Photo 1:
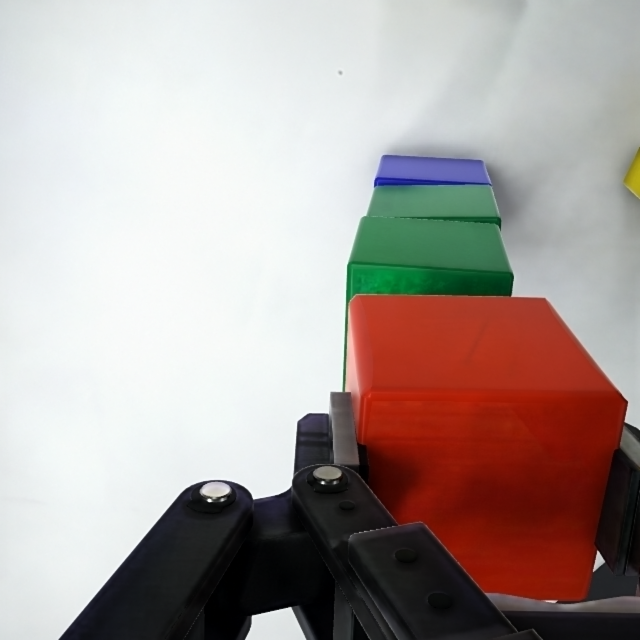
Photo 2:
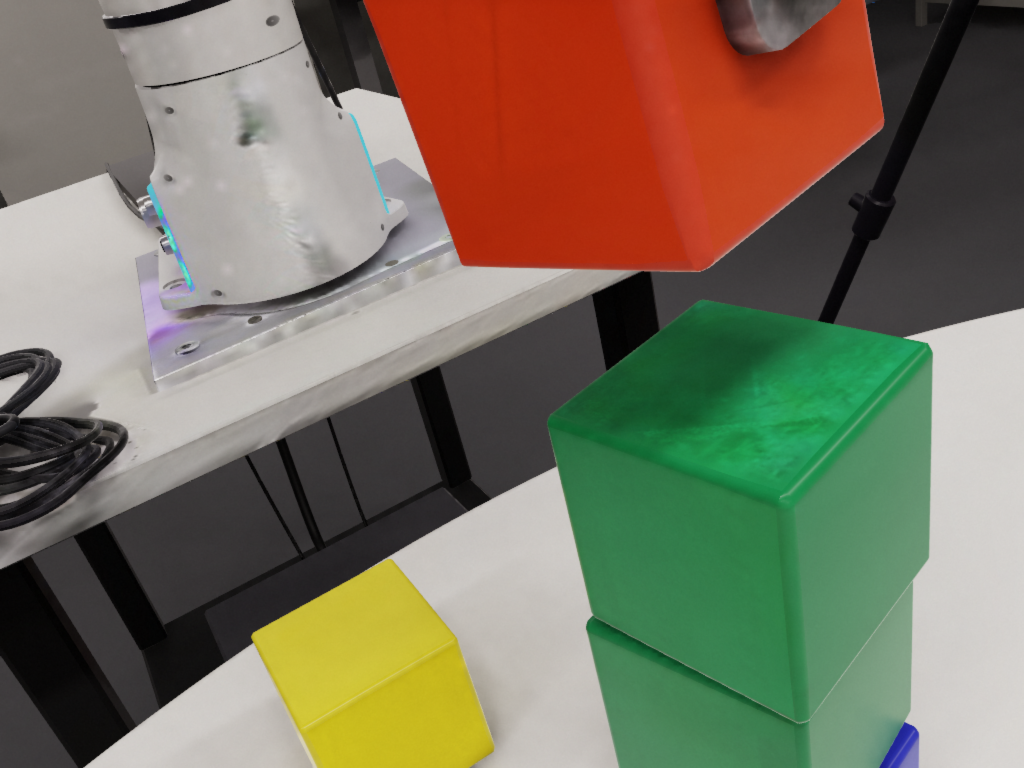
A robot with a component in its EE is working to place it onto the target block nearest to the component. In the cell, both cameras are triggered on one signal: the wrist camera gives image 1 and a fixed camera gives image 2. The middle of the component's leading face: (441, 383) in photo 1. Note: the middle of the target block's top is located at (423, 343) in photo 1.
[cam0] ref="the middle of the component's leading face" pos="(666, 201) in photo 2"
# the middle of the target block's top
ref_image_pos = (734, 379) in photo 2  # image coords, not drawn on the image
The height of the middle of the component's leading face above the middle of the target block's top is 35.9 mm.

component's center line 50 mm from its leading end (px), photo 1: (482, 503)
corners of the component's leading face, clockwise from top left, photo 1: (349, 291), (550, 295), (524, 464), (342, 462)
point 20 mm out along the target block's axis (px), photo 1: (423, 374)
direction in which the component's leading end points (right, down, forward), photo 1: [-0.01, -0.39, 0.92]
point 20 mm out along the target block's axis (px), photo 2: (723, 277)
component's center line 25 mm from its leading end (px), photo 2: (622, 40)
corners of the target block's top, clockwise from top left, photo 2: (540, 417), (699, 294), (936, 340), (785, 502)
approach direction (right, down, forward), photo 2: [0.21, 0.84, 0.50]
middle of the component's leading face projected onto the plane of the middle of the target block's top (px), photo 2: (693, 393)
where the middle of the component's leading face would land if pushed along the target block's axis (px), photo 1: (439, 325)
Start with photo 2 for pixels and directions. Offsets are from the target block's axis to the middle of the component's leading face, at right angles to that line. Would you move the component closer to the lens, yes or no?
No
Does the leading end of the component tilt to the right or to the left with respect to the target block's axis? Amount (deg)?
right, 7.3°
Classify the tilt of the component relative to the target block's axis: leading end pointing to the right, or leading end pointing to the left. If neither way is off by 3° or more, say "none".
right
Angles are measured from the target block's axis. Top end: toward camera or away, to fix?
toward
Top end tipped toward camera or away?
away
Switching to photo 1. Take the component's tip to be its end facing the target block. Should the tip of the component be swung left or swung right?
It should be swung right.
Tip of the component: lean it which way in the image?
Right
